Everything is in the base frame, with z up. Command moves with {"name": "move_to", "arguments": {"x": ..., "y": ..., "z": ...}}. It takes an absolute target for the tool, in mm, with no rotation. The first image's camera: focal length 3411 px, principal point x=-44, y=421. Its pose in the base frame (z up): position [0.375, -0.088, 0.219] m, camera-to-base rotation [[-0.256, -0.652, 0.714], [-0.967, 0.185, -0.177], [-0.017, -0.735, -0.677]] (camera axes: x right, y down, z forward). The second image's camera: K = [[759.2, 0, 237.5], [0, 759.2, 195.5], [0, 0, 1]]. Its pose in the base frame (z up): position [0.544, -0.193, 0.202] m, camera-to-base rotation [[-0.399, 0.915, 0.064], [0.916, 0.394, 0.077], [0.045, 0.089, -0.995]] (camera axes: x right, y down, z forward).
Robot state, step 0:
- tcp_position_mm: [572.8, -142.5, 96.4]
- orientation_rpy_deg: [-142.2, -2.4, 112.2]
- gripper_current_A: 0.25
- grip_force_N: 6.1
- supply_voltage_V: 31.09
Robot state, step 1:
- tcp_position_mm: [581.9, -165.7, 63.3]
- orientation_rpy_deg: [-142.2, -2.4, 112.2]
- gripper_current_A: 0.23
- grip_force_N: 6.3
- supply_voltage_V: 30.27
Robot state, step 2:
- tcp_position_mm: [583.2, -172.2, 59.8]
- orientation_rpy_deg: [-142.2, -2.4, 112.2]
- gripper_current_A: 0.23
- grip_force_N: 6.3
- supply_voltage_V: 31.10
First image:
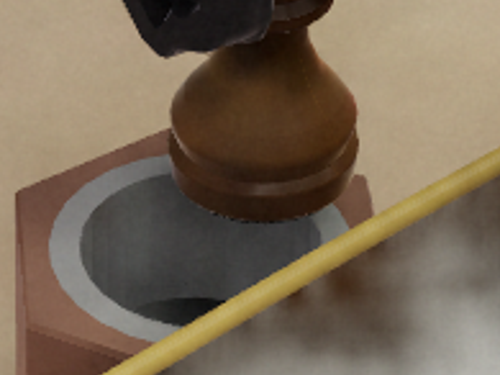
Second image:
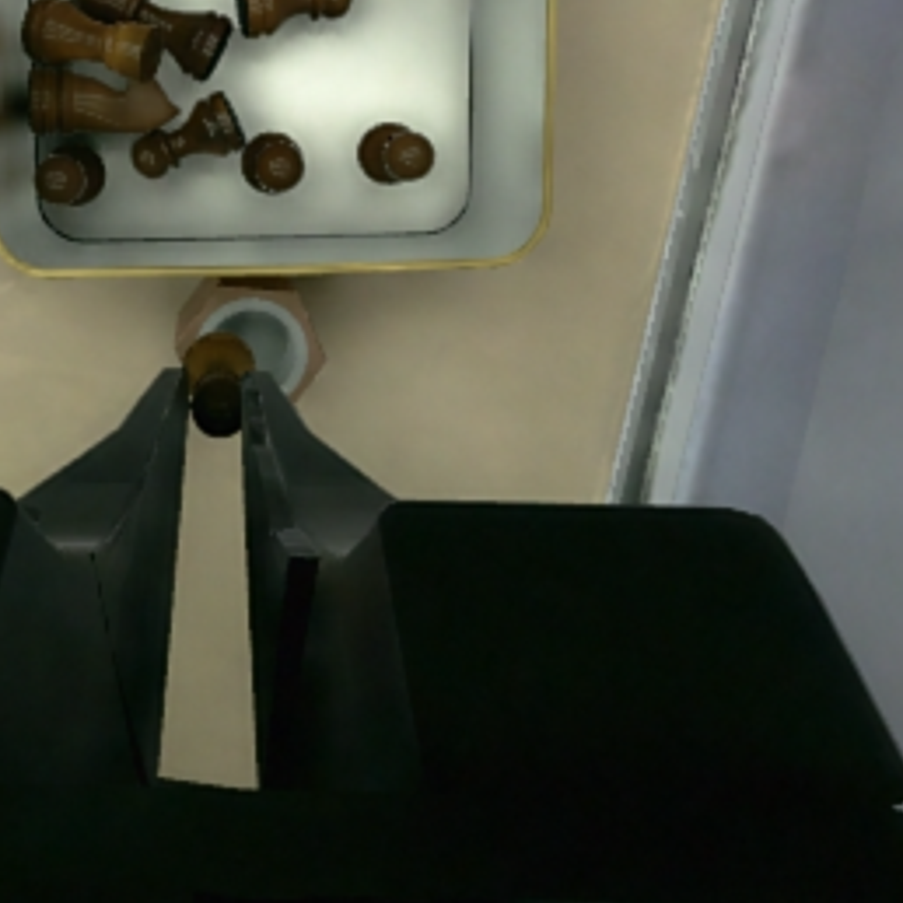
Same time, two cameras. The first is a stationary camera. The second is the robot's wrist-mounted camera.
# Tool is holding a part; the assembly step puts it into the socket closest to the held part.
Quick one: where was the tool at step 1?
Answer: [581.9, -165.7, 63.3]
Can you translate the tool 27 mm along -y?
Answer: {"name": "move_to", "arguments": {"x": 583.2, "y": -199.2, "z": 59.8}}
